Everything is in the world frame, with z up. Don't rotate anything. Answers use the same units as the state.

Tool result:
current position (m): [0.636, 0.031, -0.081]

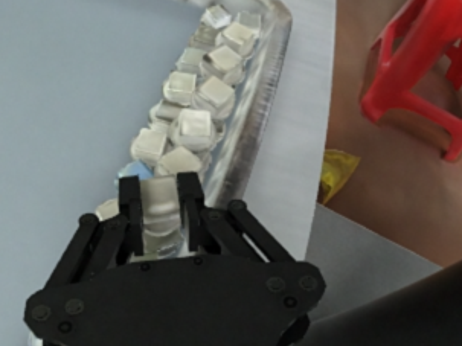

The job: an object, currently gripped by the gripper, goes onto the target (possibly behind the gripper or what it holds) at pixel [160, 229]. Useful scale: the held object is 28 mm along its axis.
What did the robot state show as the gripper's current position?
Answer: [0.636, 0.031, -0.081]

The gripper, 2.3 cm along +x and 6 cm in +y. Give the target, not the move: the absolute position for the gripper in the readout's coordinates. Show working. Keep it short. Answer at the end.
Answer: Now at [0.636, 0.031, -0.081]
Move by [0.023, 0.060, 0.000]
x: 0.636 + 0.023 = 0.659
y: 0.031 + 0.060 = 0.091
z: -0.081 + 0.000 = -0.081
Answer: [0.659, 0.091, -0.081]
